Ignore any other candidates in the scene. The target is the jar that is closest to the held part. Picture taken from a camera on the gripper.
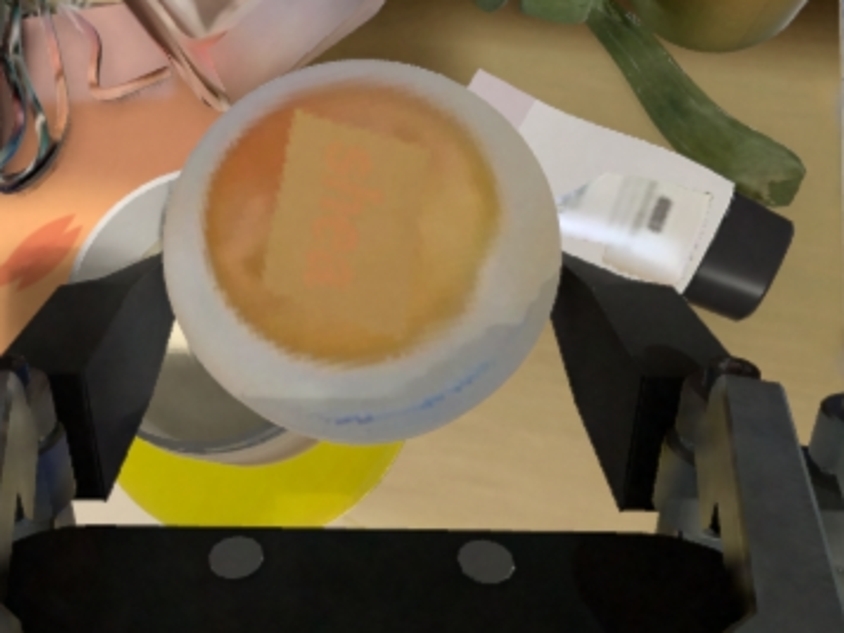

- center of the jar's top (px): x=202, y=300
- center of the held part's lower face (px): x=359, y=260
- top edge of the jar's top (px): x=208, y=165
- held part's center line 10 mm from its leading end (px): x=359, y=244
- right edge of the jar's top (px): x=348, y=295
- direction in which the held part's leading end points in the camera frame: [0.05, 0.27, 0.96]
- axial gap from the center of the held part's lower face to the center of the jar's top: 13.0 mm
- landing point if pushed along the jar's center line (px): x=364, y=279

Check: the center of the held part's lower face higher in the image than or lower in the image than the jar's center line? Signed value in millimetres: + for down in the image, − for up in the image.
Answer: -3.5

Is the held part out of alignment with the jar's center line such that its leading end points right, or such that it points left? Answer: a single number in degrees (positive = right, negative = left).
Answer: -4.2

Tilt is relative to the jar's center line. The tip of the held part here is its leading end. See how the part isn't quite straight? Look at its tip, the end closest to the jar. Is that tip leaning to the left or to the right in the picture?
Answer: Left
